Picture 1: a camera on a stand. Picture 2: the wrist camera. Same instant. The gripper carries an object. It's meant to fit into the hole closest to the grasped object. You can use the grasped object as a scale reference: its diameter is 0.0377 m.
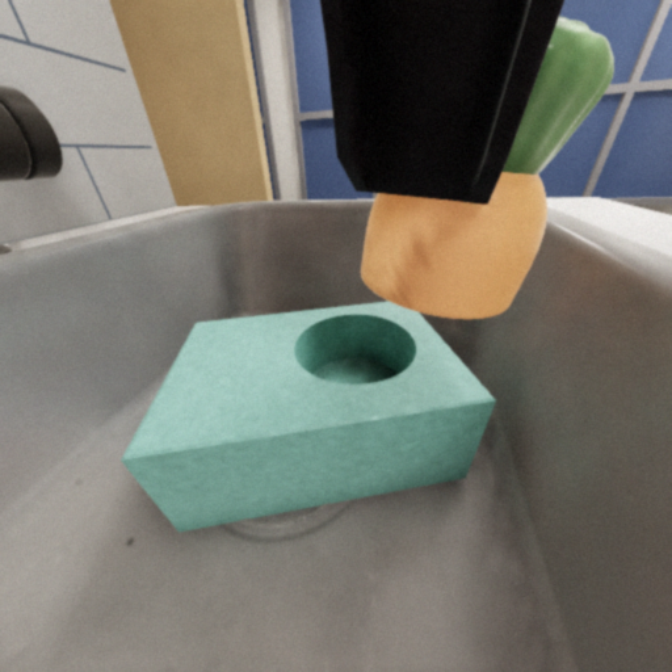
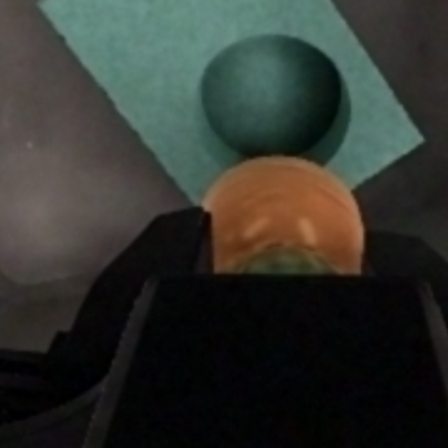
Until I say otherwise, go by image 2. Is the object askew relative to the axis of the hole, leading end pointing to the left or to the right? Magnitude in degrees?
0°
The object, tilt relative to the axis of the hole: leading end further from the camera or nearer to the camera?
Nearer
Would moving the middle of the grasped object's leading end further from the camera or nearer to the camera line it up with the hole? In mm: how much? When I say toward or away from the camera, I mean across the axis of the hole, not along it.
Nearer, 21.6 mm
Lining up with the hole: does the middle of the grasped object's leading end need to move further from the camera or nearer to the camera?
Nearer
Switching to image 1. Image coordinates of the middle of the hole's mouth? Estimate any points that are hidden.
[354, 343]
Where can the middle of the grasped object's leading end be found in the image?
[431, 281]
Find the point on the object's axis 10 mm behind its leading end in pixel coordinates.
[443, 243]
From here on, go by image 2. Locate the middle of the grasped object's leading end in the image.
[278, 226]
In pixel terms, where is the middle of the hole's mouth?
[271, 111]
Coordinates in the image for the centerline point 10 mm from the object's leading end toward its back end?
[280, 250]
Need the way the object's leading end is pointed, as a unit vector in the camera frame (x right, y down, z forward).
[-0.07, -0.46, 0.89]
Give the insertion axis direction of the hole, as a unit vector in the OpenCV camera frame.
[-0.07, -0.33, 0.94]
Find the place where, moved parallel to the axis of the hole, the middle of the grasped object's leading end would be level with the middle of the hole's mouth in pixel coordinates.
[276, 190]
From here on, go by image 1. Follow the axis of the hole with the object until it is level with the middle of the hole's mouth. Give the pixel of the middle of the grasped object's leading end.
[419, 356]
